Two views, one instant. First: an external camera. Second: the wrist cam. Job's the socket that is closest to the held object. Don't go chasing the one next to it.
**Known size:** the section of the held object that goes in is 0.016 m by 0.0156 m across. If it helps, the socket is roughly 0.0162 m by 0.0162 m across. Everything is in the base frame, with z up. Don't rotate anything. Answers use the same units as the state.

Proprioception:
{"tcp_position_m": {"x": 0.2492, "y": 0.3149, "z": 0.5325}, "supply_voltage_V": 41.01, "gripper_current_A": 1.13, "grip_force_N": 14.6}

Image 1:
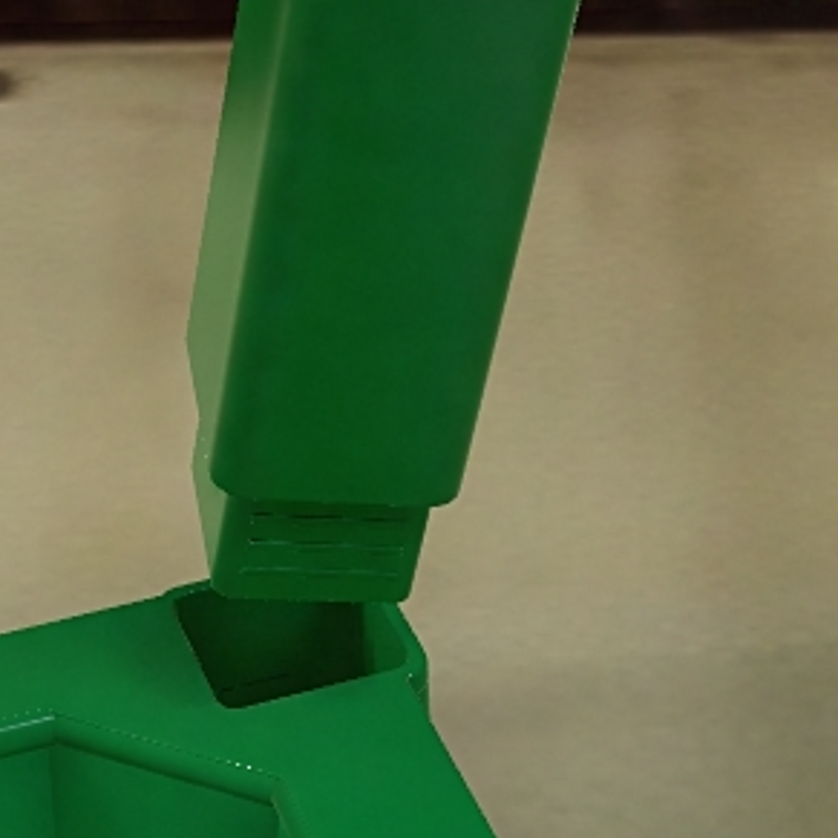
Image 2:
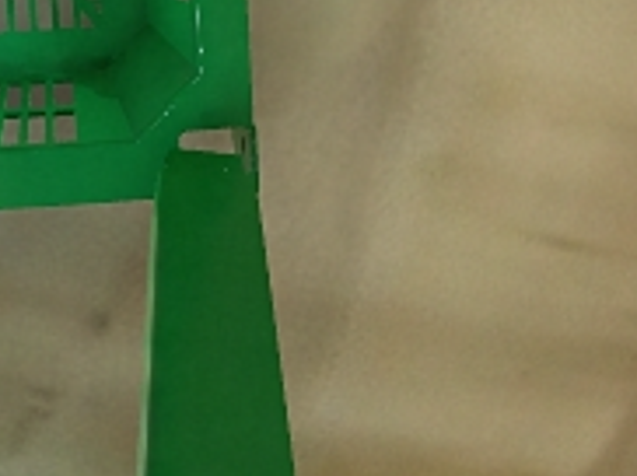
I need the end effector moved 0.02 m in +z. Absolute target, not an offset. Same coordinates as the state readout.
{"x": 0.2492, "y": 0.3149, "z": 0.5525}
